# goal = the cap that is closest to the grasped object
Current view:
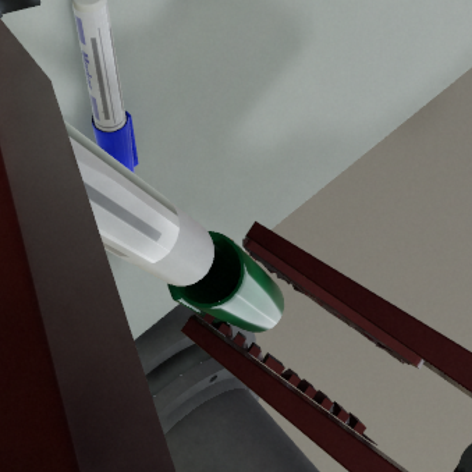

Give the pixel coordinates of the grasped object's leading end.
(182, 253)

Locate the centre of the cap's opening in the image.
(206, 268)

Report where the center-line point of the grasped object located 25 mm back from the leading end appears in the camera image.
(141, 226)

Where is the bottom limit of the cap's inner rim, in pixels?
(209, 304)

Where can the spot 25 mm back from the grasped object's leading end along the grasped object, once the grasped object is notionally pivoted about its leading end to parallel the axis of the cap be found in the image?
(142, 224)

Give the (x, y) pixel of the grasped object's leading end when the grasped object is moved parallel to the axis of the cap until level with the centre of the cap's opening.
(198, 264)

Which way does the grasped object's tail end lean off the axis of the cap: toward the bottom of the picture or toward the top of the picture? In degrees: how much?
1° down

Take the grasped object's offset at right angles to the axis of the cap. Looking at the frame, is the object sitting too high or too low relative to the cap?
Too high
